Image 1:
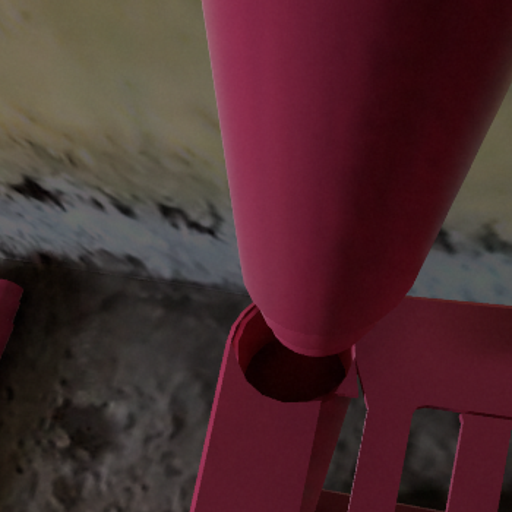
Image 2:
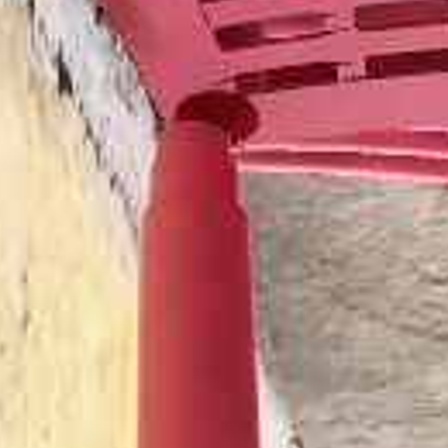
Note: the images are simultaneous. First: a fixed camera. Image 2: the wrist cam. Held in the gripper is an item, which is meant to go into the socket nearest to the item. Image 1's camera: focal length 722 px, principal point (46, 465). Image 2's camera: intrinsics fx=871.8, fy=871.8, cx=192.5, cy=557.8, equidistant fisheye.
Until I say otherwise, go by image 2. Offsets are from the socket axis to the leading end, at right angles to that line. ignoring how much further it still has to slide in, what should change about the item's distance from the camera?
make it farther
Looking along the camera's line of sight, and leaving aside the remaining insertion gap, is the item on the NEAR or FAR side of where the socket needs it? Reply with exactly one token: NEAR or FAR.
NEAR
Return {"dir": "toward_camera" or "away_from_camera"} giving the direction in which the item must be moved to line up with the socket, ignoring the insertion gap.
{"dir": "away_from_camera"}
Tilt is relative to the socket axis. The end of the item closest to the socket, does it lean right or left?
It leans left.
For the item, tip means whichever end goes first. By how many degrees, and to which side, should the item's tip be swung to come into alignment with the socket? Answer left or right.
3 degrees, right
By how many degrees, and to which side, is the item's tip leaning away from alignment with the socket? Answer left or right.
3 degrees, left
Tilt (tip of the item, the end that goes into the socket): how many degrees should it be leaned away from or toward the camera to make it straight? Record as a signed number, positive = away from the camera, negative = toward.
-2°
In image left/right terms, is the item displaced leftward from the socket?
Yes
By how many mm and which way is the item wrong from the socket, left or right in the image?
5 mm left
